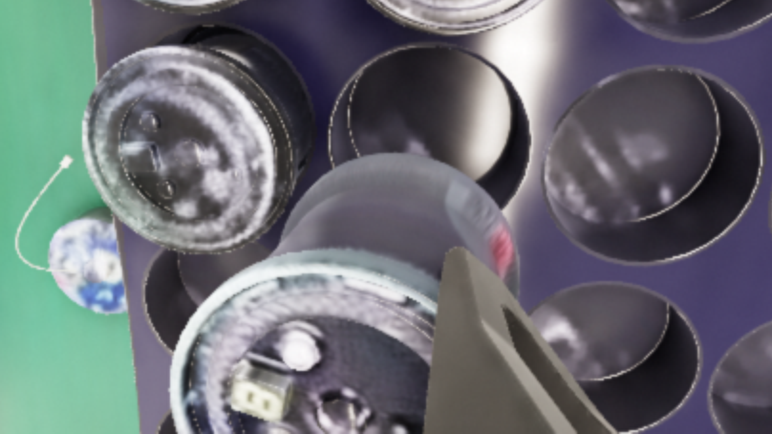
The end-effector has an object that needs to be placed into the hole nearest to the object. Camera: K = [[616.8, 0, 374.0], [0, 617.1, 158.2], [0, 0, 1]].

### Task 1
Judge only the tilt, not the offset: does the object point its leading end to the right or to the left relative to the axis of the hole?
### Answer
right
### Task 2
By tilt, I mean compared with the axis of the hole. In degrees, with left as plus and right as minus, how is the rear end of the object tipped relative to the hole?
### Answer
+5°
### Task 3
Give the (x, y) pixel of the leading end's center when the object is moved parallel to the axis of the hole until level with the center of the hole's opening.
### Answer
(411, 196)
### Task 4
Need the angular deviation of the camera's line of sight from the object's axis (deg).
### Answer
29
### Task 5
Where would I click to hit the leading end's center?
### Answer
(400, 262)
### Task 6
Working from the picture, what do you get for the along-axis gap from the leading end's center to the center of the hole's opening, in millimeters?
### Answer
50.0
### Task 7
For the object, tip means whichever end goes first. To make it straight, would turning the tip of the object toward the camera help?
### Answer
Yes
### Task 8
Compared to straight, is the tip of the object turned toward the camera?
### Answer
No
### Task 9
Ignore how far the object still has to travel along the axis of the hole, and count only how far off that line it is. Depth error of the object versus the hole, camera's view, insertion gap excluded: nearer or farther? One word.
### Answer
farther
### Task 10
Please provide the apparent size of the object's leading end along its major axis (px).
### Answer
233
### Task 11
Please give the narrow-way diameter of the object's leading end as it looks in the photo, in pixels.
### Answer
205
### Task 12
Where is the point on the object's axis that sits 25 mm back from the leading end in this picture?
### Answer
(384, 304)
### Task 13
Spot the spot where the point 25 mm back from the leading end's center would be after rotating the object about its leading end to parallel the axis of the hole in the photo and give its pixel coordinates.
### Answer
(392, 308)
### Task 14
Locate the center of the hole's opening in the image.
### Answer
(427, 146)
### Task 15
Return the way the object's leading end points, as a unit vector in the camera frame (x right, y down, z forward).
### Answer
[0.21, -0.30, 0.93]
